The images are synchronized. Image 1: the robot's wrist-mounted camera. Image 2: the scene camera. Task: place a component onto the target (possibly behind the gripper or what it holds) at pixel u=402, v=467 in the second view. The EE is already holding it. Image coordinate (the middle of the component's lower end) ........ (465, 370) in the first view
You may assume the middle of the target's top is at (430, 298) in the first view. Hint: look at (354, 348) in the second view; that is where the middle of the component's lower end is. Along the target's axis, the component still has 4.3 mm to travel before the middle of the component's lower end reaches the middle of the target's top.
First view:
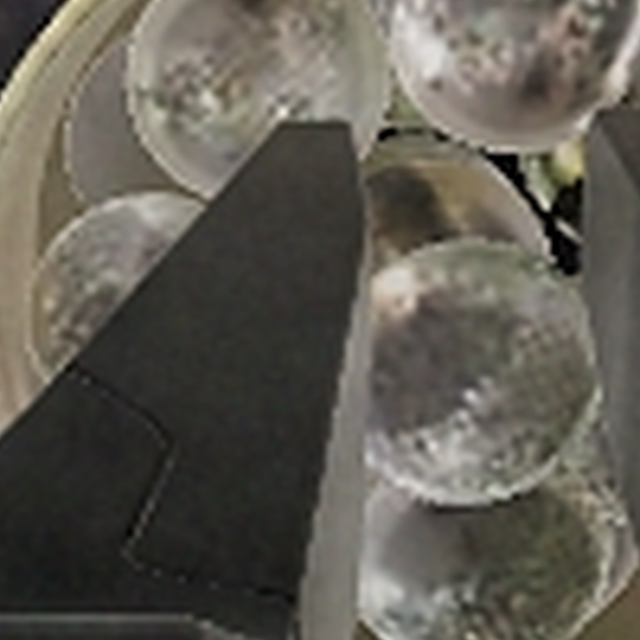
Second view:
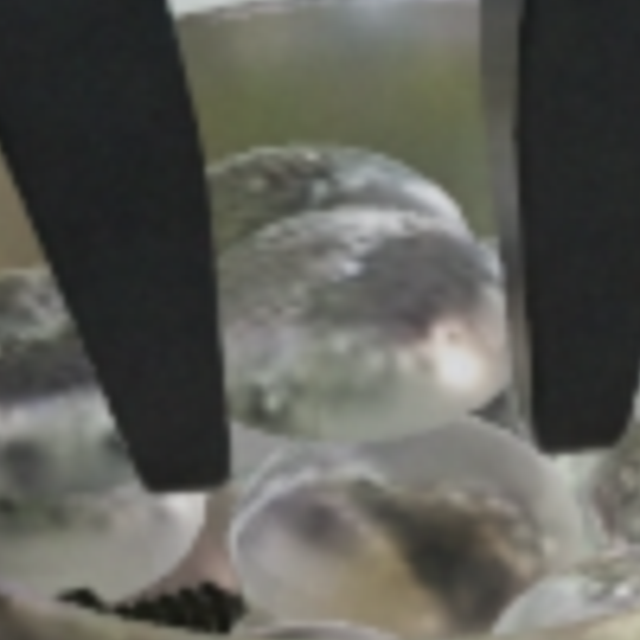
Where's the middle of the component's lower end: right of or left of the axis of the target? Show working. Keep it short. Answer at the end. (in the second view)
Leading end at (354, 348), target at (402, 467)
Gap along the axis ≈ 4.3 mm
Pushed straight on, it lands at (359, 429)
Its miss has a component of 41.6 px left
Scale that way ≈ 22.55 px/mm
Offset = 41.6 / 22.55 = 1.8 mm
Answer: left
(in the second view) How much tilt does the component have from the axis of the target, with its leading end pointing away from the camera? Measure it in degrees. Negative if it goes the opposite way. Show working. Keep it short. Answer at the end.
If it were straight, the component would be seen about 57° from end-on
It's seen about 57° from end-on
Its rear end leans 57 - 57 = 0°
Answer: 0
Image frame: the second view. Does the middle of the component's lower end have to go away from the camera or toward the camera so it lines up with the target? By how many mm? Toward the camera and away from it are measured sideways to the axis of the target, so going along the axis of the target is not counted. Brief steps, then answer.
The second view: leading end at (354, 348), target at (402, 467)
The first view: leading end at (465, 370), target at (430, 298)
Let g be the gap along the axis, d the offset away from the second view's camera, and s the offset to the right in the second view
s ≈ -1.8 mm
In the second view it looks 5.4 mm out along the axis: 0.84 g + 0.55 d = 5.4
In the first view it looks 4.6 mm out along the axis: 0.23 g + 0.88 d - 0.41 s = 4.6
Solving: g = 4.3 mm, d = 3.3 mm
Answer: toward, 3.3 mm
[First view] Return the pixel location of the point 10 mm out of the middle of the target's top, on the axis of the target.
(446, 338)
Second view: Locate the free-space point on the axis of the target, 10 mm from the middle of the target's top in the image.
(393, 276)
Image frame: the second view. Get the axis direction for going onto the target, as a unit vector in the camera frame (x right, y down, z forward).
[0.03, 0.84, 0.55]
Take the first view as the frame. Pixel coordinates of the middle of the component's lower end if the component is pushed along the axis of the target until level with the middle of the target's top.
(457, 352)
